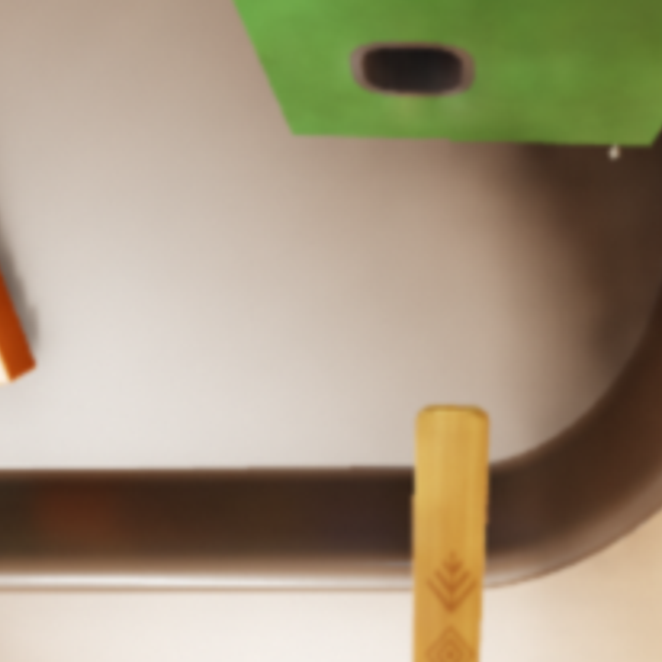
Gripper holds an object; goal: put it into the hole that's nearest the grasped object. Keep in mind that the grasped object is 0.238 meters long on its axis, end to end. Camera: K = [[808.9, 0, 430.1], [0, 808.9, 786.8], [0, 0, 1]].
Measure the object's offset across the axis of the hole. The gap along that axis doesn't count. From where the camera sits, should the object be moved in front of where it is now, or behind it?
in front
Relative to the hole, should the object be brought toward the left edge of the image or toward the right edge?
It should be brought toward the left edge.
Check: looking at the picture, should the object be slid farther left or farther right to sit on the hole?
Farther left
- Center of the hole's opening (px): [412, 71]
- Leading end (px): [452, 407]
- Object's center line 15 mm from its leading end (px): [448, 574]
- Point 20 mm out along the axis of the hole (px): [408, 363]
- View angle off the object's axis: 86°
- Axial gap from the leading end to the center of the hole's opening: 23.1 mm
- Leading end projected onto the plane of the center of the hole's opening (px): [463, 95]
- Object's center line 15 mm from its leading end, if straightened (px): [447, 574]
